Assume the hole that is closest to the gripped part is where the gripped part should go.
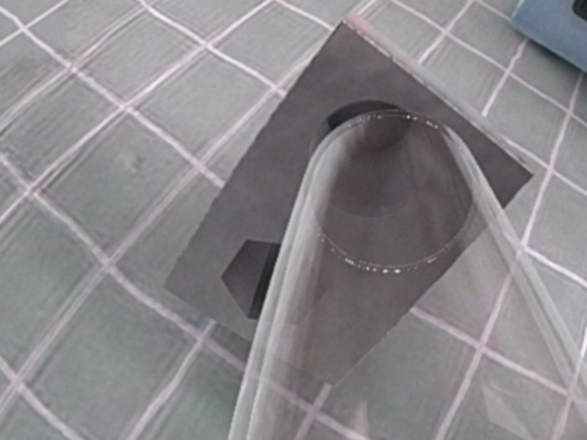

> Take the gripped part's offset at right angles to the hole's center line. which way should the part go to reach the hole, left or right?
left
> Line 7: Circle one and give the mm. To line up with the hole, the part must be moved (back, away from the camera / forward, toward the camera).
Back, away from the camera, 6 mm
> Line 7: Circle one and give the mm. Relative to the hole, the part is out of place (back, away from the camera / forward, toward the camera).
Forward, toward the camera, 6 mm
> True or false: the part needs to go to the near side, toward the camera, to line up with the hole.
False
